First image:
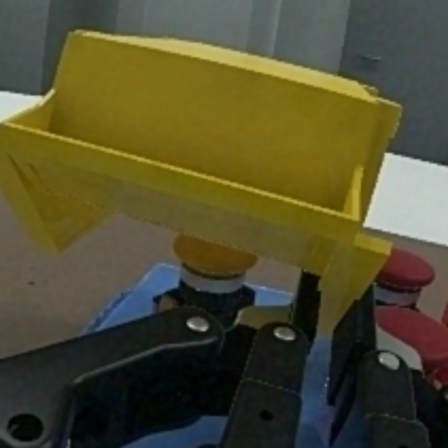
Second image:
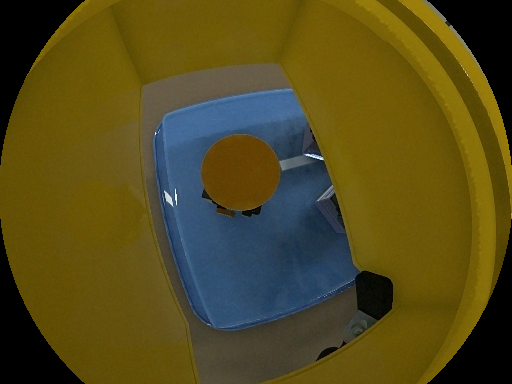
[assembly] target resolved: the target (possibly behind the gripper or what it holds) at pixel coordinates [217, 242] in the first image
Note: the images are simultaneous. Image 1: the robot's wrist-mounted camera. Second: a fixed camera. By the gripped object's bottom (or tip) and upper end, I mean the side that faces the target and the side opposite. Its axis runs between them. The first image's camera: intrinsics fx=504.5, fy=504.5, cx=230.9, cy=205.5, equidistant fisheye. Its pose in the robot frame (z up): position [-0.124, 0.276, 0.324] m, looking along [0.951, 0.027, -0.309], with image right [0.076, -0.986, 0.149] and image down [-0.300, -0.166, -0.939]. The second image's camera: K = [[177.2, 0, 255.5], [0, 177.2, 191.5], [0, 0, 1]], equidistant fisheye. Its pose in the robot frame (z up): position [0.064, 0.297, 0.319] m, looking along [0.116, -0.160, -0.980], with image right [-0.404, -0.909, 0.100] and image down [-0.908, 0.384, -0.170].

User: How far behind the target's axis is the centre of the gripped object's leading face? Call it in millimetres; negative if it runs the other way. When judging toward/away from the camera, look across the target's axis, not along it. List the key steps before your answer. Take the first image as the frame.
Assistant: The first image: bottom at (219, 226), target at (217, 242)
The second image: bottom at (235, 153), target at (240, 168)
Let g be the gap along the axis, d the offset away from the first image's camera, and s the offset to the right in the first image
s ≈ 0.0 mm
In the first image it looks 7.5 mm out along the axis: 0.93 g + 0.38 d = 7.5
In the second image it looks 6.8 mm out along the axis: 0.3 g + 0.84 d + 0.46 s = 6.8
Solving: g = 5.6 mm, d = 6.1 mm
=> 6.1
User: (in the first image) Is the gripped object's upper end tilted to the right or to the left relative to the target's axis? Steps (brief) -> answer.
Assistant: Bottom at (219, 226)
50 mm back along its center line: (243, 120)
If it were straight, that would be at (235, 118)
The difference has a component of 8.1 px to the right
At about 2.31 px/mm, that's 8.1 / 2.31 = 3.5 mm
Its upper end leans asin(3.5 / 50) = 4° that way, so its bottom points to the left
=> right
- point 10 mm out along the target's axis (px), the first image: (220, 221)
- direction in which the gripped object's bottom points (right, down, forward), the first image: [-0.22, 0.92, 0.32]
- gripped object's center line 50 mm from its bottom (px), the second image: (251, 63)
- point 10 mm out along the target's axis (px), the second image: (241, 161)
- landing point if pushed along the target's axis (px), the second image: (235, 157)
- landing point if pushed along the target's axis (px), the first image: (217, 237)
